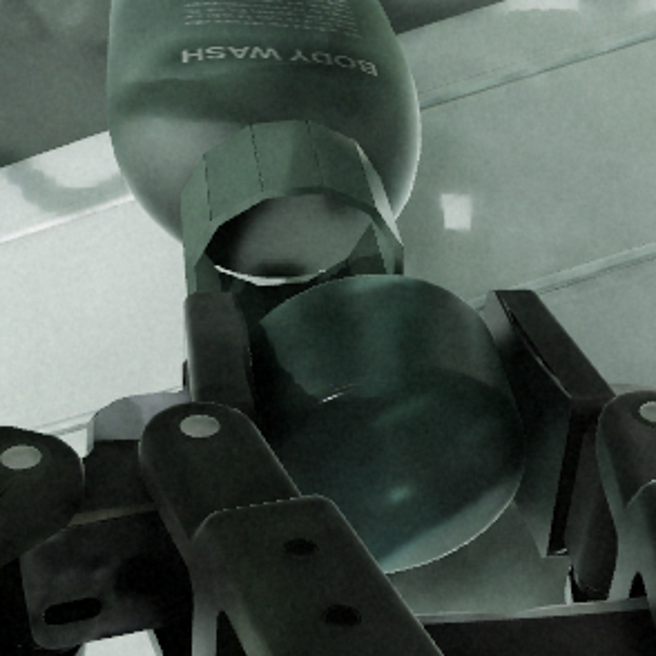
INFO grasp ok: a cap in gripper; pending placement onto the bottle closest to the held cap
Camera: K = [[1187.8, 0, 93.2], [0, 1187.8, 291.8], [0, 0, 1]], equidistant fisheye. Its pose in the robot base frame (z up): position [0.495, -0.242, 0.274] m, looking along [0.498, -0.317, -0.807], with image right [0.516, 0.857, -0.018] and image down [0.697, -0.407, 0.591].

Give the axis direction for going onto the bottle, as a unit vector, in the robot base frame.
[0.00, 0.00, -1.00]
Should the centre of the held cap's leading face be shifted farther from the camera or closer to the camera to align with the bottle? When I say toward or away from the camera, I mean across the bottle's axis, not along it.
closer
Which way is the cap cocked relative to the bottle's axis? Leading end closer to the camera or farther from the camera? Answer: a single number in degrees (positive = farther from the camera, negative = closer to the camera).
1
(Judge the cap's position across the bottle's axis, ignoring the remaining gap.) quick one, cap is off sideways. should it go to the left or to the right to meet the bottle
to the left
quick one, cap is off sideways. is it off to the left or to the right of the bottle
to the right
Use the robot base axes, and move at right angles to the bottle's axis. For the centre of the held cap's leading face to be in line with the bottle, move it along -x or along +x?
-x
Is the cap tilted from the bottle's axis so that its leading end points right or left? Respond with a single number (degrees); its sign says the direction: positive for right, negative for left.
0
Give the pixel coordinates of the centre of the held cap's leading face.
[362, 371]
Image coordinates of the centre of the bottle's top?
[295, 280]
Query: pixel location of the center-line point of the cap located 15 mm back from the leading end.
[380, 443]
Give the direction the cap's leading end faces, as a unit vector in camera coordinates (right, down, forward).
[0.02, -0.57, 0.82]
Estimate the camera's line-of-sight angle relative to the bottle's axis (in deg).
37
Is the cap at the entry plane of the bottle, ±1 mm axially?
no
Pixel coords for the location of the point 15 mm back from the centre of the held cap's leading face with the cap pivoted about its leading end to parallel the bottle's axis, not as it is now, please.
[380, 445]
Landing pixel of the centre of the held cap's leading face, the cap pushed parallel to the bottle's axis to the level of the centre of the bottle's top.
[347, 310]
